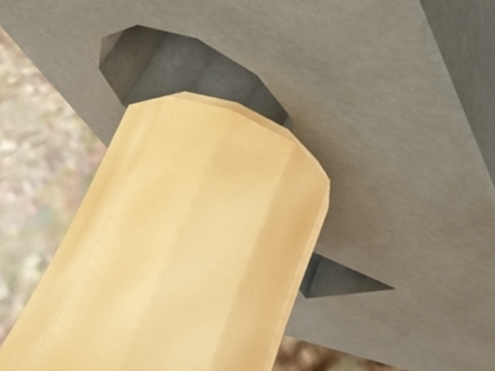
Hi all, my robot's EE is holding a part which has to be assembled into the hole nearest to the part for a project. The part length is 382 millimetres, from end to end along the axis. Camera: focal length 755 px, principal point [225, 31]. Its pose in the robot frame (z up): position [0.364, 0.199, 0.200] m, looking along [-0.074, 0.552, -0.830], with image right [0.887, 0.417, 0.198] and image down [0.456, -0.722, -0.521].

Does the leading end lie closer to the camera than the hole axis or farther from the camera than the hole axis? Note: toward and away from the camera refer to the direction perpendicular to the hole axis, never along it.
Closer

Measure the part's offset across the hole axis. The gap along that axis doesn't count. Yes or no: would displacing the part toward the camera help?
No

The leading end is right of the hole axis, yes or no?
Yes

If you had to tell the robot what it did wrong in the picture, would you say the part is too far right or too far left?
I'd say it's too far right.

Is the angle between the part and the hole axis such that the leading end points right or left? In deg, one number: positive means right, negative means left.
-4.0

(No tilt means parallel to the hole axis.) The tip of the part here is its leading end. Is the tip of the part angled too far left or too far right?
Too far left

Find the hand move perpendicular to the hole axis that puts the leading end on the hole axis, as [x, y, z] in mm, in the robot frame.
[-8.6, 0.0, -4.6]

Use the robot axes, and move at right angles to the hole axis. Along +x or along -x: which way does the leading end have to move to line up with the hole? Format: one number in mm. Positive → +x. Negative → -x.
-8.6

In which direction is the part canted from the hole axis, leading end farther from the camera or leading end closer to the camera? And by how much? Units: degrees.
1.7° closer

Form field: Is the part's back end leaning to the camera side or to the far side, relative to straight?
The back end leans 1.7° to the far side.

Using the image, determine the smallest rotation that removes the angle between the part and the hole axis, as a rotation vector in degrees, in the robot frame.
[-2, 0, -4]

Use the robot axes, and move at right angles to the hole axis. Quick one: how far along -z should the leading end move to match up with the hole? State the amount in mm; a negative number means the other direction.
4.6

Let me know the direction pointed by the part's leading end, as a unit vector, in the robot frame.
[-0.07, 1.00, 0.03]
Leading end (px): [231, 146]
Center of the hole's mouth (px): [193, 101]
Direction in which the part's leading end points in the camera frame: [0.36, -0.77, 0.53]
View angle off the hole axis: 62.3°
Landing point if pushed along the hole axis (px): [247, 114]
